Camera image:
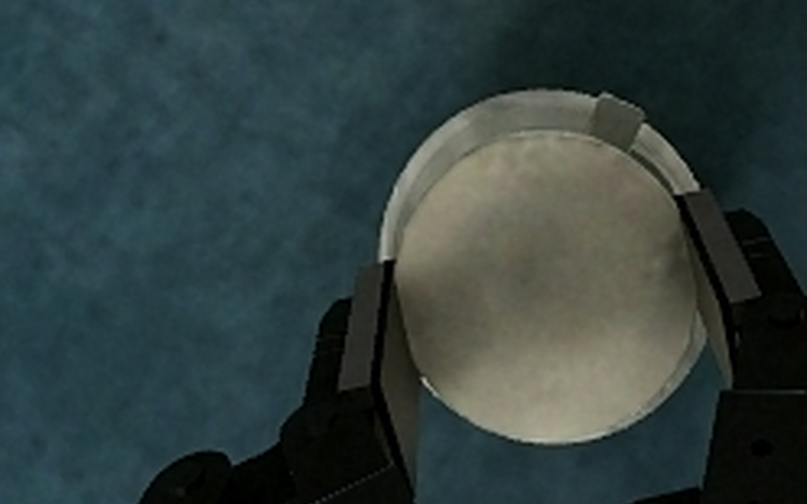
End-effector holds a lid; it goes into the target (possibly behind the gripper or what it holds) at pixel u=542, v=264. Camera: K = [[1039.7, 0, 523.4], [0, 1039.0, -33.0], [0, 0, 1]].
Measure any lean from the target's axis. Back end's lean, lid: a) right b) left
a

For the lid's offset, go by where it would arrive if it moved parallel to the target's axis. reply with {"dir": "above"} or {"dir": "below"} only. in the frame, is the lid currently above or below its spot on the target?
{"dir": "above"}

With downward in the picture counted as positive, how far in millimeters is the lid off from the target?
-3.3 mm

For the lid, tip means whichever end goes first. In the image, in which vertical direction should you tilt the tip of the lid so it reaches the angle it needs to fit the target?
Down

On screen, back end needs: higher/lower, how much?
Higher, 4°

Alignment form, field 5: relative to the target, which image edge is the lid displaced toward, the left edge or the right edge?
Right edge
